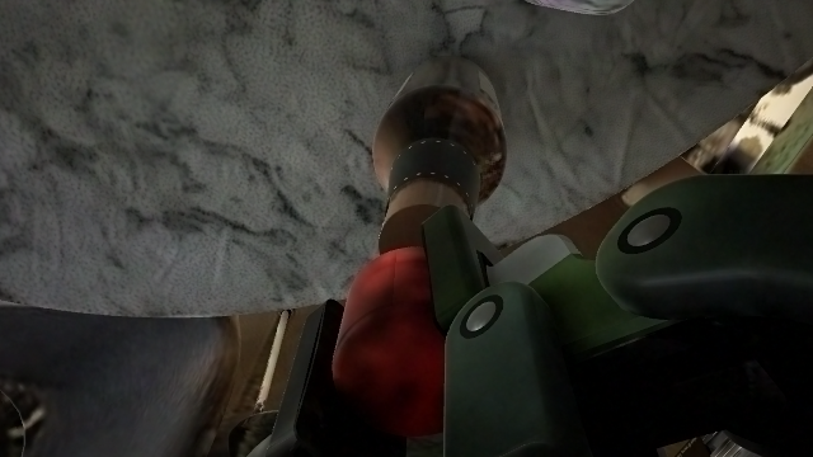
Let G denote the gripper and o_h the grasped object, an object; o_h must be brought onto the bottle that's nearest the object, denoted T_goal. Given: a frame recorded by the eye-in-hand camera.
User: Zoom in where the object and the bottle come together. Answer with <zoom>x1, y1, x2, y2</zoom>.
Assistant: <zoom>280, 140, 550, 410</zoom>
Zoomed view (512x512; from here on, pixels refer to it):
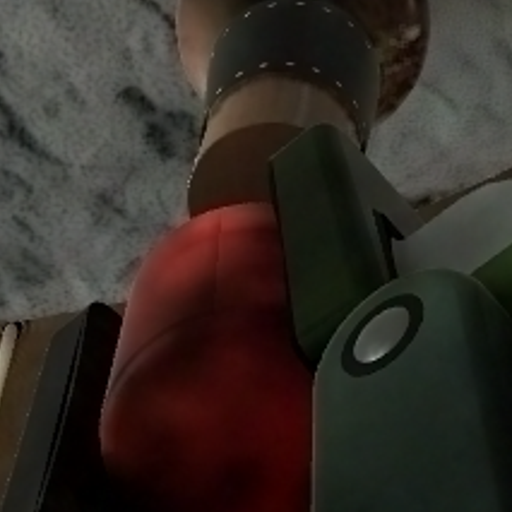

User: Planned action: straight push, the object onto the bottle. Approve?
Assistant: No. Tilt the object's tail end 7° to the left, pivoting on its leading end. Then slide it straight on.

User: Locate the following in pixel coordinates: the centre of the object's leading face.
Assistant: (257, 318)

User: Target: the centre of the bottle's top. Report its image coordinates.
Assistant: (272, 203)

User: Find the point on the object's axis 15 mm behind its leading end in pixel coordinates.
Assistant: (262, 413)

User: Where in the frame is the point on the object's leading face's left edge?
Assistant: (126, 304)

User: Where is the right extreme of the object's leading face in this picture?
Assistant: (385, 332)

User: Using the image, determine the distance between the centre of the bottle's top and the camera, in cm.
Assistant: 12.6 cm

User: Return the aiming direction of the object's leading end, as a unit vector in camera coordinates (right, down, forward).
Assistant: [-0.01, -0.41, 0.91]

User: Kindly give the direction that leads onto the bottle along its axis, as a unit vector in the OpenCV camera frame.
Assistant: [0.10, -0.40, 0.91]

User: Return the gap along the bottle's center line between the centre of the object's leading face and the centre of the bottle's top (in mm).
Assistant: 26 mm

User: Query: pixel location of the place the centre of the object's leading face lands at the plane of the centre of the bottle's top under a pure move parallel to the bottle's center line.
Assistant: (276, 203)

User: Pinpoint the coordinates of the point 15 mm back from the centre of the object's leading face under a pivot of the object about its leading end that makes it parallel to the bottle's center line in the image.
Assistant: (241, 412)

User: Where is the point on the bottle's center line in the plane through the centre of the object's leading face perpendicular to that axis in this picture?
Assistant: (252, 319)
